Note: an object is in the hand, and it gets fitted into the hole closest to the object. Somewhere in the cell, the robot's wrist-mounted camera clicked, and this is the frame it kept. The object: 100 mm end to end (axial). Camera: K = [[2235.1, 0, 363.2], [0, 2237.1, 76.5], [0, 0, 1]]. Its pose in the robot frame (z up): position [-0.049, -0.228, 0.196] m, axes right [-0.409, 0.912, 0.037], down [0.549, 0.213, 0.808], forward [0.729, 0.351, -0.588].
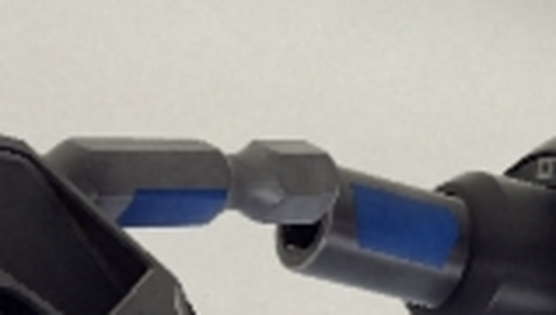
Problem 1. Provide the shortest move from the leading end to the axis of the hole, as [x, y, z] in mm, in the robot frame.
[8.3, -1.3, -2.2]
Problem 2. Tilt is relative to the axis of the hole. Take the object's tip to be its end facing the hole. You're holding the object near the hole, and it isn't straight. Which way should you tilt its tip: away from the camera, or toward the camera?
toward
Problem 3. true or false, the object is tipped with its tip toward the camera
false
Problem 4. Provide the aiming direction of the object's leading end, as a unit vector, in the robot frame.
[0.22, 0.91, -0.35]
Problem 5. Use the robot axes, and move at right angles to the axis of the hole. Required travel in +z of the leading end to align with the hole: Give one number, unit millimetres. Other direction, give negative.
-2
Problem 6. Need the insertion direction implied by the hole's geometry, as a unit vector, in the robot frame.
[0.14, 0.99, -0.04]
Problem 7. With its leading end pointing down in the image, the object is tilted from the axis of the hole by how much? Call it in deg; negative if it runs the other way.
-12
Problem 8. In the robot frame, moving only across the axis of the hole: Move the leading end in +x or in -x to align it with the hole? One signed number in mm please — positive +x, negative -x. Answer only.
8
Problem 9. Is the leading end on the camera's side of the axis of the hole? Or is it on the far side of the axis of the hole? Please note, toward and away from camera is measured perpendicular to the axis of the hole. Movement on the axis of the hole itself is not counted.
camera's side
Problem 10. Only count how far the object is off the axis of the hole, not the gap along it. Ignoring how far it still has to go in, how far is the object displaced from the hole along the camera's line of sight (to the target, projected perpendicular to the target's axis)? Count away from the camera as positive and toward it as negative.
-8 mm
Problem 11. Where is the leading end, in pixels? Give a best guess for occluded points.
(318, 181)
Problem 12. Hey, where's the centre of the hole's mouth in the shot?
(302, 215)
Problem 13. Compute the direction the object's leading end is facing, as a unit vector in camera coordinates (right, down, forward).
[0.73, 0.03, 0.68]
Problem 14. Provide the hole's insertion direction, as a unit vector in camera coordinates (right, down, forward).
[0.84, 0.26, 0.48]
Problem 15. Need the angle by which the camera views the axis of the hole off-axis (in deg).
62 degrees
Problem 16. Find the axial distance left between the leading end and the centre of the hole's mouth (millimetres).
4 mm
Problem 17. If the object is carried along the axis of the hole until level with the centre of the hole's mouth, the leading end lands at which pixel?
(354, 191)
